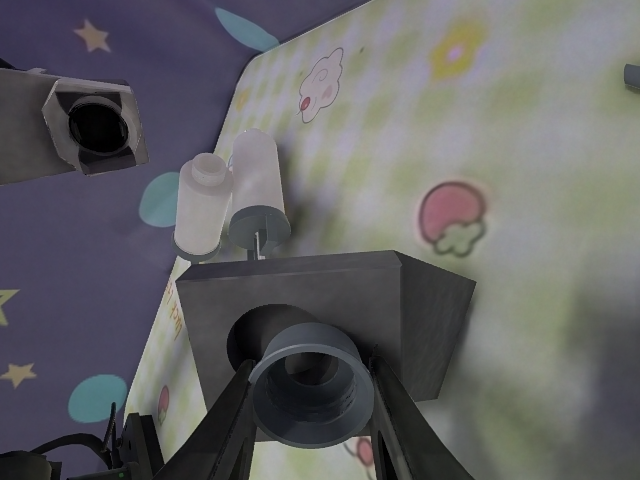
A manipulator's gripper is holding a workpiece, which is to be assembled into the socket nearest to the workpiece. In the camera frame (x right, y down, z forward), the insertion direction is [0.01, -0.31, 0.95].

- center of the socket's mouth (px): (279, 351)
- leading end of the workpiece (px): (311, 363)
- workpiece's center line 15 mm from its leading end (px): (310, 399)
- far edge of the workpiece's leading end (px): (306, 401)
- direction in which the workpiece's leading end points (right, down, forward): [0.00, -0.30, 0.95]
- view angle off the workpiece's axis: 39.1°
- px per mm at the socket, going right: 3.1
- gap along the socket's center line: 1.3 mm
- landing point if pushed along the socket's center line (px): (312, 360)
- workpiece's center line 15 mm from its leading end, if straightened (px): (310, 400)
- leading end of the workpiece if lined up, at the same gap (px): (279, 353)
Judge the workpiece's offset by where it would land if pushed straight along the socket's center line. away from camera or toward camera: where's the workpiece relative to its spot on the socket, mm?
away from camera, 2.1 mm
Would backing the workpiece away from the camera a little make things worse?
Yes
